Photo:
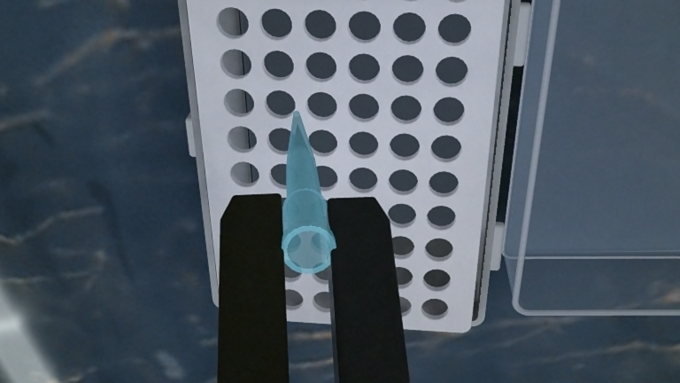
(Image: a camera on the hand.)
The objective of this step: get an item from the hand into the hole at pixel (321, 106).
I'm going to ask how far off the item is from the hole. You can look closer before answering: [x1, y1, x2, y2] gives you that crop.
[220, 50, 340, 170]
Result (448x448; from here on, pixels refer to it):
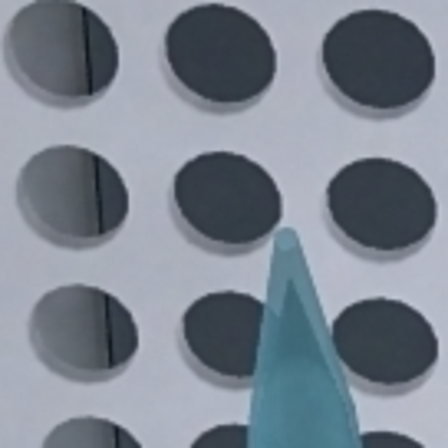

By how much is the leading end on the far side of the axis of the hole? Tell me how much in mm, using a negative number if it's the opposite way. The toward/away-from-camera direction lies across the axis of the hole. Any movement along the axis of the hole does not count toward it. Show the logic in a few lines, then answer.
Leading end at x=286, y=238, hole at x=379, y=211
Gap along the axis ≈ 3.8 mm
Pushed straight in, it lands at x=295, y=213
Its miss has a component of 29.2 px away from the camera
Scale that way ≈ 13.23 px/mm
Offset = 29.2 / 13.23 = 2.2 mm
Final answer: 2.2

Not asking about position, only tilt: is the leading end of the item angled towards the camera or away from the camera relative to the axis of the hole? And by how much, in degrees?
10 deg away

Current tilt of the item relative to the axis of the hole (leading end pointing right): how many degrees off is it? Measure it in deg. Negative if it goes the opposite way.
-8

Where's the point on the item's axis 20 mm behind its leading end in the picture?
x=296, y=347

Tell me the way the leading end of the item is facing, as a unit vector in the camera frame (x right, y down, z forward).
[-0.08, -0.42, 0.90]

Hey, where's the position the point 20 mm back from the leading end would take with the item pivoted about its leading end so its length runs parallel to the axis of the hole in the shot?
x=235, y=381
